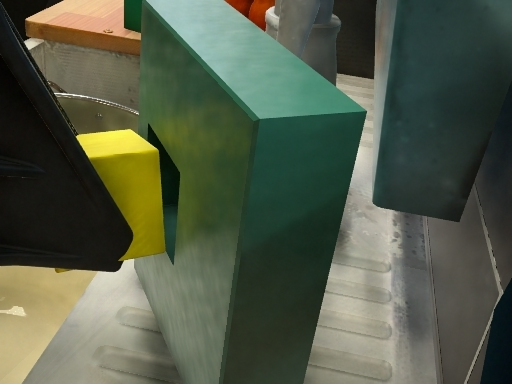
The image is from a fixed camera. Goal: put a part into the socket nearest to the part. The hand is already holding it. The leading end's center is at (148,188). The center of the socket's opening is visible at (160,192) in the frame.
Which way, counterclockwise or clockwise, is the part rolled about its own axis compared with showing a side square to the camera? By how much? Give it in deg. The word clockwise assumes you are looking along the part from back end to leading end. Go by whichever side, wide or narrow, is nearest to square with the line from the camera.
17° clockwise

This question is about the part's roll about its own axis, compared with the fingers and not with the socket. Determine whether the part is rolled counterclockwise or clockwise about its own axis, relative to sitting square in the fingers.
counterclockwise

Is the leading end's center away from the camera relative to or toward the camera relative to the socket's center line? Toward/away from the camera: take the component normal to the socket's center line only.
away

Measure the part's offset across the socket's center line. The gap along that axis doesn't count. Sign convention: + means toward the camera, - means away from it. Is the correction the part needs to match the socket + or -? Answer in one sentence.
The correction is +.

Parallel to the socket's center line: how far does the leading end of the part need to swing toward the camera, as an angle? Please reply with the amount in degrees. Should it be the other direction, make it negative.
-1

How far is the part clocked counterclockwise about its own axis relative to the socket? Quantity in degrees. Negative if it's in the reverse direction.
15

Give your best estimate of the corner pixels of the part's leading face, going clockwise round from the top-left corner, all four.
(131,128), (159,149), (166,253), (138,220)

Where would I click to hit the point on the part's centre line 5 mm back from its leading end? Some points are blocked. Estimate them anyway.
(130,190)

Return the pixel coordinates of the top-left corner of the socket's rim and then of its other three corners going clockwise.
(148,122), (180,173), (173,266), (144,208)

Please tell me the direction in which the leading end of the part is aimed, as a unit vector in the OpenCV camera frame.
[0.91, -0.14, 0.40]

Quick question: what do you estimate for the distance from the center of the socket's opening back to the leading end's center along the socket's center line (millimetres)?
2.6

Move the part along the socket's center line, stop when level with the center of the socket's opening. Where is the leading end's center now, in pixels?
(157,187)

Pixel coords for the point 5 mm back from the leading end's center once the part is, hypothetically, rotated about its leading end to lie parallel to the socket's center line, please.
(130,190)
